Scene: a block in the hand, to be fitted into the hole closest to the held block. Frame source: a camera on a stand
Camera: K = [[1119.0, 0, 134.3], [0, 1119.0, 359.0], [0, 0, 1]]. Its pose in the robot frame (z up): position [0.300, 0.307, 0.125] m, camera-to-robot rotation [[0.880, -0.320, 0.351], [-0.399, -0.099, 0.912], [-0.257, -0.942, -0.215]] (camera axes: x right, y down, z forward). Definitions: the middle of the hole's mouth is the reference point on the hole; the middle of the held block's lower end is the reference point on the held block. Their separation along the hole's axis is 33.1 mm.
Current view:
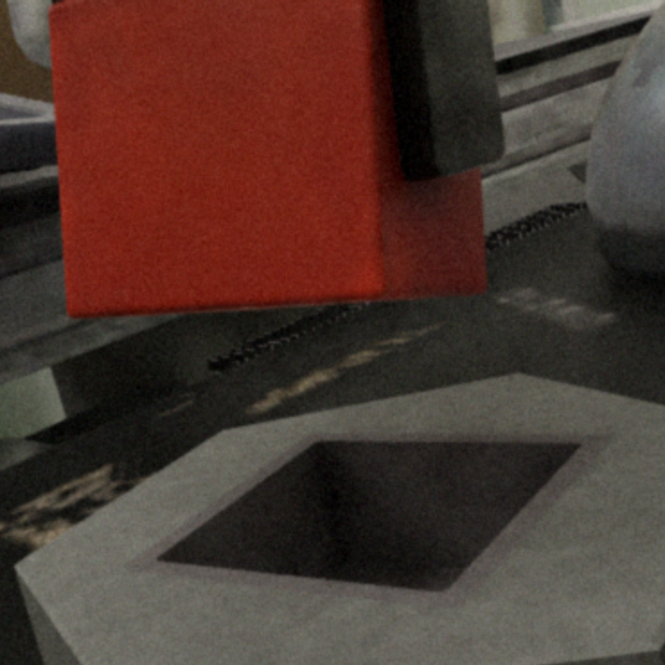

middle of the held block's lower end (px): [285, 306]
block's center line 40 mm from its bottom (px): [269, 32]
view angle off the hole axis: 68 deg
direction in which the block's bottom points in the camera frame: [0.06, 1.00, 0.03]
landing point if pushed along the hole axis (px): [334, 512]
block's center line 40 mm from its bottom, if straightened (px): [219, 32]
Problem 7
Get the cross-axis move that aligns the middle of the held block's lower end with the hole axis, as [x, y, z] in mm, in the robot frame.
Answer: [5.4, -1.4, 0.0]
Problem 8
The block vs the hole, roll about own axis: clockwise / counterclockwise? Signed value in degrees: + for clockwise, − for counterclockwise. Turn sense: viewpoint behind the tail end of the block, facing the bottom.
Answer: -10
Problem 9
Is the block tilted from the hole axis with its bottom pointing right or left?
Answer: left
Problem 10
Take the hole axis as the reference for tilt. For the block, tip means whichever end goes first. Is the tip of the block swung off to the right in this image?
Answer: No.
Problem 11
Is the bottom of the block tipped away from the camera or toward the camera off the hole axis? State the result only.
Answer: toward
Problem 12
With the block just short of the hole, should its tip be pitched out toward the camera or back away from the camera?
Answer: Back away from the camera
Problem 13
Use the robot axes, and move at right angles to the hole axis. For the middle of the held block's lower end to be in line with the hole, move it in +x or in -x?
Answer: +x
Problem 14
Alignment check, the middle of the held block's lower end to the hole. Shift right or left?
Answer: right
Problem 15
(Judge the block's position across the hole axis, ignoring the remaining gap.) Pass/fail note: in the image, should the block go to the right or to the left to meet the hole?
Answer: To the right
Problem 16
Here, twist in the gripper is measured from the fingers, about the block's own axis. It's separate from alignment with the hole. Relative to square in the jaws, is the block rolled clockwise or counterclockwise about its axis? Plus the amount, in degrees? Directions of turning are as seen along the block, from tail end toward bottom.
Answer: counterclockwise, 9 deg
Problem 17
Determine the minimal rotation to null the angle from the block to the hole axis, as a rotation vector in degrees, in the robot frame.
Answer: [5, -15, 0]
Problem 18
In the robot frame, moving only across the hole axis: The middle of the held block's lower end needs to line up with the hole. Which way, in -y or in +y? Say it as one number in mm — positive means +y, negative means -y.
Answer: -1
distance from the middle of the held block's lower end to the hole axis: 6 mm
